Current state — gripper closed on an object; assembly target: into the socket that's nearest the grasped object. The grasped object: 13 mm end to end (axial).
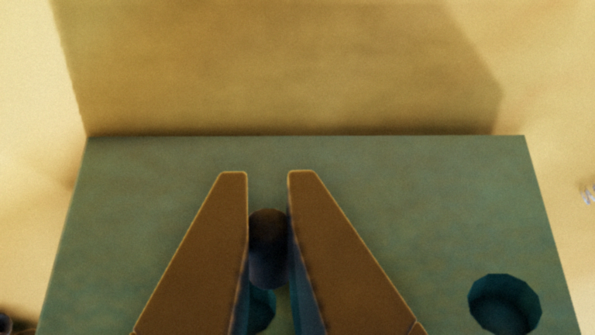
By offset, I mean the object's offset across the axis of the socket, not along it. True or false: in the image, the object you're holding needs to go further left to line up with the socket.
True
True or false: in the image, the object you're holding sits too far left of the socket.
False
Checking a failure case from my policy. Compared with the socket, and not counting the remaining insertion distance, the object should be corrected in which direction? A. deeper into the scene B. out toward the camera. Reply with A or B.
B
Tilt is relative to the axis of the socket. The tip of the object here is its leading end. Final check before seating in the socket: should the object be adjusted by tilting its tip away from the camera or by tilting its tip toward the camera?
It should be adjusted by tilting its tip 6° away from the camera.
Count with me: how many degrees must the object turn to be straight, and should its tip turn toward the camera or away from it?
6 degrees, away from the camera.
